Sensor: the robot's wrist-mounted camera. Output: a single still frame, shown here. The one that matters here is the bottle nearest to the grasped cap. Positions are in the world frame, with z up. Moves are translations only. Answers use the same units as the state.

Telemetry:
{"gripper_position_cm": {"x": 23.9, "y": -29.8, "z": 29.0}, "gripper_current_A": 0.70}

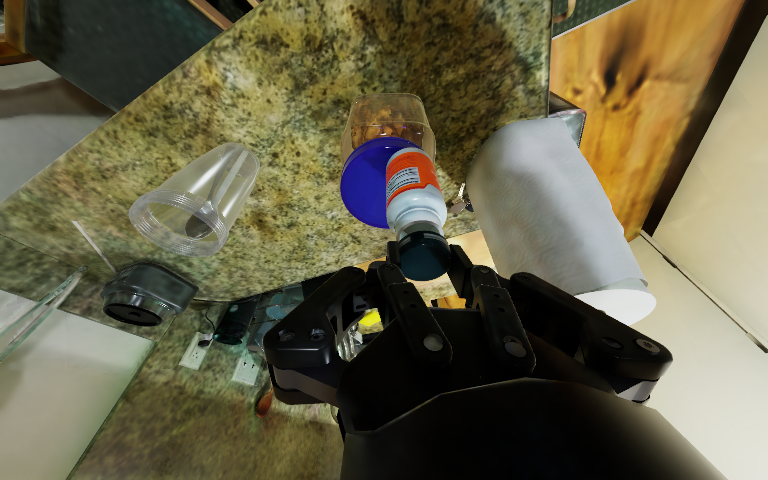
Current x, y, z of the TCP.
{"x": 23.9, "y": -29.8, "z": 29.0}

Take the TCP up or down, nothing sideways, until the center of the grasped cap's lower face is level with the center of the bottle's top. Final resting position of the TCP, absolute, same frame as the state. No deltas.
{"x": 23.9, "y": -29.8, "z": 27.8}

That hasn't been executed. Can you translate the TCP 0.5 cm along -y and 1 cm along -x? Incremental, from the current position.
{"x": -1.0, "y": -0.5, "z": 0.0}
